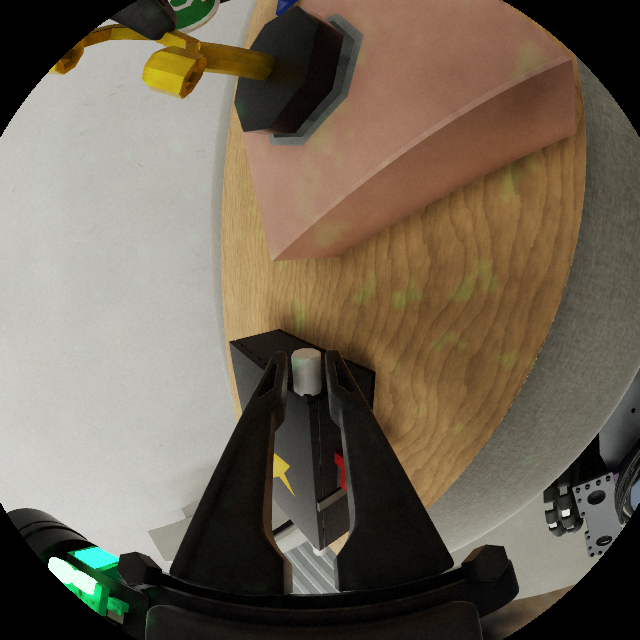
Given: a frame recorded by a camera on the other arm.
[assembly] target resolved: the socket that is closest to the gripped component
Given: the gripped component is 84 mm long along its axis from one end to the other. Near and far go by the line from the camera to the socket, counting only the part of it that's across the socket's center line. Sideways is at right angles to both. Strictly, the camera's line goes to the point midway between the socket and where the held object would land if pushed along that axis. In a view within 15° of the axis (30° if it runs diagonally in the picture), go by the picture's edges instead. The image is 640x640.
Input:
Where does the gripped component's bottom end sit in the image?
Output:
(292, 74)
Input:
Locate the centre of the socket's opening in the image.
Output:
(301, 78)
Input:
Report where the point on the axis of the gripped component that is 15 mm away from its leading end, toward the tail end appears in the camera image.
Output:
(252, 64)
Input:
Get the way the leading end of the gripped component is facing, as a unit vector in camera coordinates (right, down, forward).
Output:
[0.75, -0.27, 0.60]
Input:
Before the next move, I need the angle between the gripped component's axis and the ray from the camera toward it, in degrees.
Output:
61
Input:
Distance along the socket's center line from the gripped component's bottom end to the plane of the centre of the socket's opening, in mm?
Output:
3.5 mm
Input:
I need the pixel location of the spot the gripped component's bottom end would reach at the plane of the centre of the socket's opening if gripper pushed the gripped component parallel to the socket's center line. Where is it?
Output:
(300, 77)
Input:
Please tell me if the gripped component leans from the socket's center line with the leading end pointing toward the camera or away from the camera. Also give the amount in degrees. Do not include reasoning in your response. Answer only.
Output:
4° away
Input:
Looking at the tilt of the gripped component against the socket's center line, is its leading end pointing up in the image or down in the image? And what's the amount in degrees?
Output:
1° up
